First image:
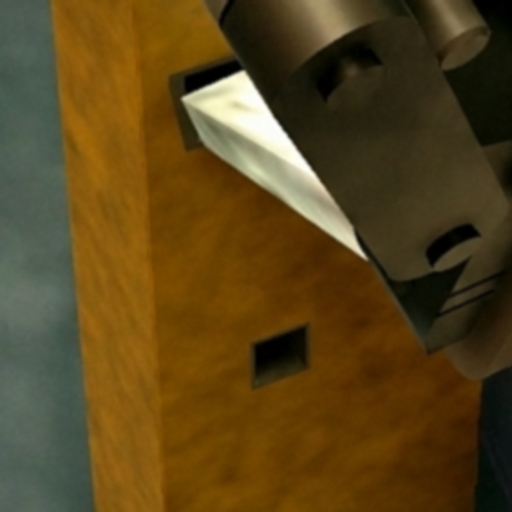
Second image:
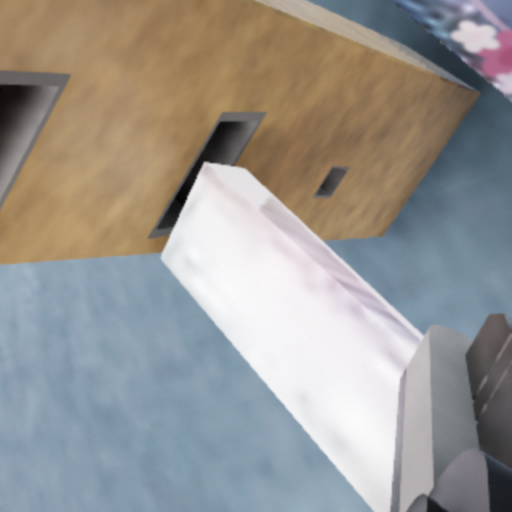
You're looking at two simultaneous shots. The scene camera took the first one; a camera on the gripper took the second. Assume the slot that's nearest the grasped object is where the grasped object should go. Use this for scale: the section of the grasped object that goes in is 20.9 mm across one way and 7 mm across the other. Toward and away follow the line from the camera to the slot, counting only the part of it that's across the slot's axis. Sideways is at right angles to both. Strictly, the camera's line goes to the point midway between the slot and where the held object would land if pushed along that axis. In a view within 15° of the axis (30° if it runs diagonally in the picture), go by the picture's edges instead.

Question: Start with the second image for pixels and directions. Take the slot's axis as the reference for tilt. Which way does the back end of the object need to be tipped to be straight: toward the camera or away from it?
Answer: The back end needs to be tipped away from the camera.
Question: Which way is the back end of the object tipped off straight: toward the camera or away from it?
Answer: The back end is tipped toward the camera.
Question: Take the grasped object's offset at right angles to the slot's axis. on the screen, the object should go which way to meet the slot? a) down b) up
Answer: b
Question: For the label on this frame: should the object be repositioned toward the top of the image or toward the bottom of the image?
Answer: Top
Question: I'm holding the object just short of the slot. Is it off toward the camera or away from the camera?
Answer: It's off toward the camera.
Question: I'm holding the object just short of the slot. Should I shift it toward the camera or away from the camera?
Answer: I should shift it away from the camera.
